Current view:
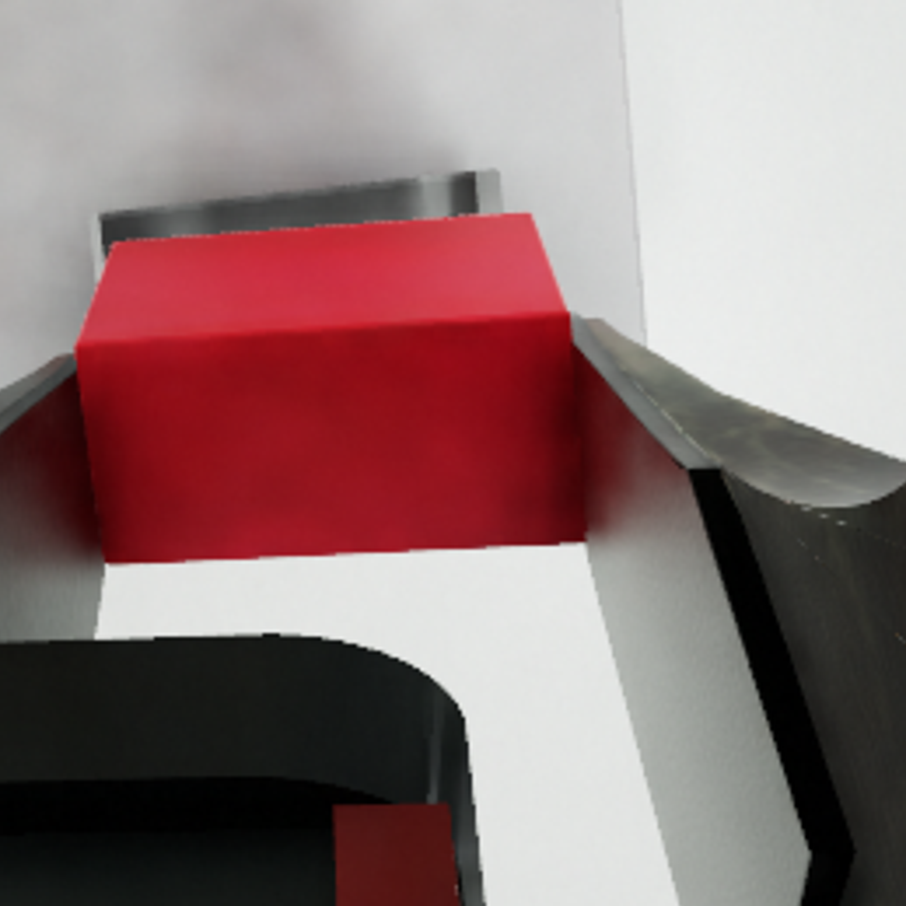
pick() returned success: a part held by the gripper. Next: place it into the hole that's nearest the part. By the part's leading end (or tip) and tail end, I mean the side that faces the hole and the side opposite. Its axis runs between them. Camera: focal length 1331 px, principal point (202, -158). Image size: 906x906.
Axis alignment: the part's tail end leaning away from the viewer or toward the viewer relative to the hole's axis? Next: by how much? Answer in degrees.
away, 1 degree
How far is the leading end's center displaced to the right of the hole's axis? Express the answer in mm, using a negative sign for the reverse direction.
+2.0
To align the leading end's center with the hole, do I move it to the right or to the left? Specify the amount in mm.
left, 2.0 mm
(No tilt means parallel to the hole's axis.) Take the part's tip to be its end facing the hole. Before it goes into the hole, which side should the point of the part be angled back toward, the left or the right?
It should be angled back toward the left.
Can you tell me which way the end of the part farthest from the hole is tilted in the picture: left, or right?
Left
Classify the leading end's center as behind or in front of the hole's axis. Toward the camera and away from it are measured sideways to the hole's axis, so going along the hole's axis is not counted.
in front
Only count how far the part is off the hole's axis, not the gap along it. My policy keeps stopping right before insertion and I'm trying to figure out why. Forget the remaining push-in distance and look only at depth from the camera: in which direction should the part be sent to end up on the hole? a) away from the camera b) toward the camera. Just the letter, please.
a
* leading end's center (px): (329, 323)
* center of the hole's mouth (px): (305, 295)
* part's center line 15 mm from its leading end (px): (329, 390)
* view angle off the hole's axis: 24 degrees
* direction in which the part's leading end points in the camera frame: [0.09, -0.13, 0.99]
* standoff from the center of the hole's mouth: 12.1 mm
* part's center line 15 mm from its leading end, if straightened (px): (347, 384)
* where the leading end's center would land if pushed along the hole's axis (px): (317, 281)
